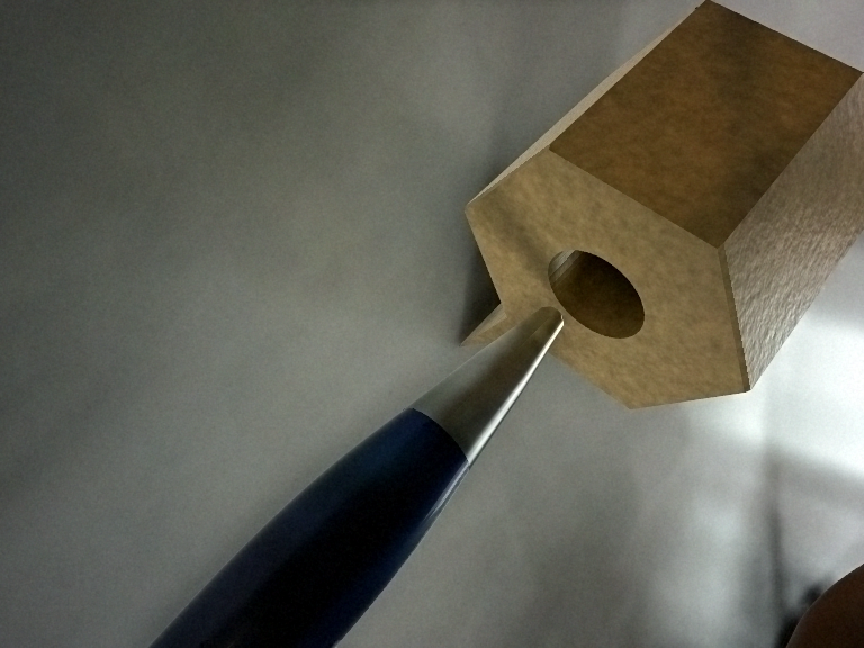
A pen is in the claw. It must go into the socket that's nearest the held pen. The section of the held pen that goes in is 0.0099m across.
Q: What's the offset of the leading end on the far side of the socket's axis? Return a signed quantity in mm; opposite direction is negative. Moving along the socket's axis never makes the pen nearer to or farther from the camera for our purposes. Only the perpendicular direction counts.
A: 4.0

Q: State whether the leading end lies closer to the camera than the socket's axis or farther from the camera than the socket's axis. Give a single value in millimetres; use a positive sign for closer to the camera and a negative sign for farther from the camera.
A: -4.0

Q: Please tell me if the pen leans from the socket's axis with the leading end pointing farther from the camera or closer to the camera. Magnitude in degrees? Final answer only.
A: 1° closer

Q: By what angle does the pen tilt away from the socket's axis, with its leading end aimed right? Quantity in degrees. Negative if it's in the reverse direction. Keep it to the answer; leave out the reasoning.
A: 1

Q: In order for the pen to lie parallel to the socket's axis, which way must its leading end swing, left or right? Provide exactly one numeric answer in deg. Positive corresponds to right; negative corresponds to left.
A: -1

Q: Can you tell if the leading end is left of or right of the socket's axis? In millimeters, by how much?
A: 1.6 mm left

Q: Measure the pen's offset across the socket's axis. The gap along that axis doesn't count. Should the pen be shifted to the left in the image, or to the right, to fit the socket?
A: It should be shifted to the right.
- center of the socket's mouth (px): (594, 295)
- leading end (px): (555, 314)
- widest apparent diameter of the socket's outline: 113 px
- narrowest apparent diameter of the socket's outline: 65 px
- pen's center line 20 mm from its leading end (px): (425, 447)
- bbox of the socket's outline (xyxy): [547, 249, 644, 338]
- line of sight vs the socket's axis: 55°
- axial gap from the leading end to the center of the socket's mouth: 2.3 mm
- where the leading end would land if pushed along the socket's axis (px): (567, 301)
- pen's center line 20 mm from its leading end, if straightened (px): (430, 450)
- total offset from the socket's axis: 4.3 mm
